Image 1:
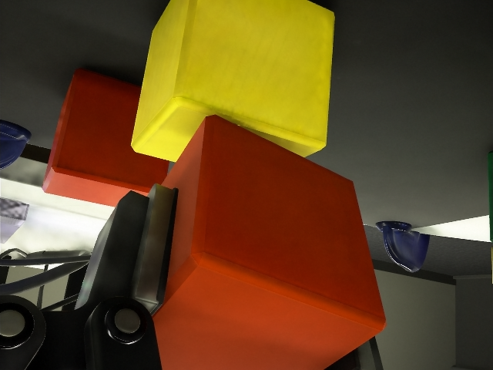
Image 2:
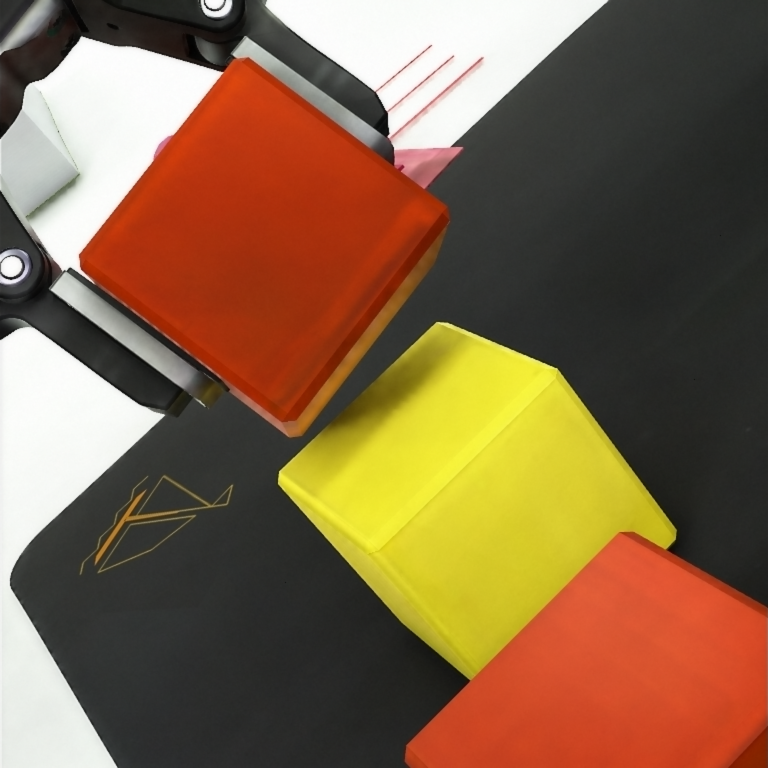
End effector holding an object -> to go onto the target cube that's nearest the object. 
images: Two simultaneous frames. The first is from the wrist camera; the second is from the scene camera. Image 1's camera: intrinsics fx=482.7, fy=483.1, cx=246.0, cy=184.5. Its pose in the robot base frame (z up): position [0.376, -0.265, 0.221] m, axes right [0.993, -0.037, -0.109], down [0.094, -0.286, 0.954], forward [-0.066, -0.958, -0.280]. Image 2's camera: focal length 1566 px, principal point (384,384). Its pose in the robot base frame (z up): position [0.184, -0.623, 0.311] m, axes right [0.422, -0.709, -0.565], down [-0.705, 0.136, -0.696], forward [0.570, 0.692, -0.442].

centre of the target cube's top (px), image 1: (221,151)
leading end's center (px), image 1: (242,199)
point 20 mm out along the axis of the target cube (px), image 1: (213,210)
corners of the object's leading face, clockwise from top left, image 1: (210,108), (355,179), (267,266), (138,217)
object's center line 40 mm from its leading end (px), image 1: (241,312)
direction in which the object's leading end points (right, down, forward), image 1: [0.00, -0.68, 0.73]
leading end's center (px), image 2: (370,335)
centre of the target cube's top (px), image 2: (405,422)
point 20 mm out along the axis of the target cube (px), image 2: (346,351)
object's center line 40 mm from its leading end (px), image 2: (209,213)
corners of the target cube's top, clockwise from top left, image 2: (273,473), (438,316), (553,365), (365,547)
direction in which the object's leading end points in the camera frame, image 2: [0.80, 0.60, -0.03]
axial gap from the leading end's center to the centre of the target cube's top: 16.0 mm
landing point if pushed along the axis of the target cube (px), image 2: (416,392)
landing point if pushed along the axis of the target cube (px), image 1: (248,151)
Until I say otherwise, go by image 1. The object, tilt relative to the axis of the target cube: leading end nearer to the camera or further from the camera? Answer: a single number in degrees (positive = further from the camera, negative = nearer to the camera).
+31
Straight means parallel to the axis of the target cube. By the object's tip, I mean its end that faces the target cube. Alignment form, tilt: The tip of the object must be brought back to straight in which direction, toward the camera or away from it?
The tip must be brought back 31° toward the camera.
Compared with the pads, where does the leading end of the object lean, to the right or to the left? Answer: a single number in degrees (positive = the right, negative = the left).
-1
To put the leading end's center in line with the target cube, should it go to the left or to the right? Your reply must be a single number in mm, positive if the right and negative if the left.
-8.5
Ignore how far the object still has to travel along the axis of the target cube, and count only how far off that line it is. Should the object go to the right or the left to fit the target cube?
It should go to the left.
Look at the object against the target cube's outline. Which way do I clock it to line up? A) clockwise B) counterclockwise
B
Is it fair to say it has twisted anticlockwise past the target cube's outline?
No
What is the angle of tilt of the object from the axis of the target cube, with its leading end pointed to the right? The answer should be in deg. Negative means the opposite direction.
-3
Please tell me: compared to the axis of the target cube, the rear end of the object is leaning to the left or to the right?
right
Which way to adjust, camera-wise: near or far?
Far.
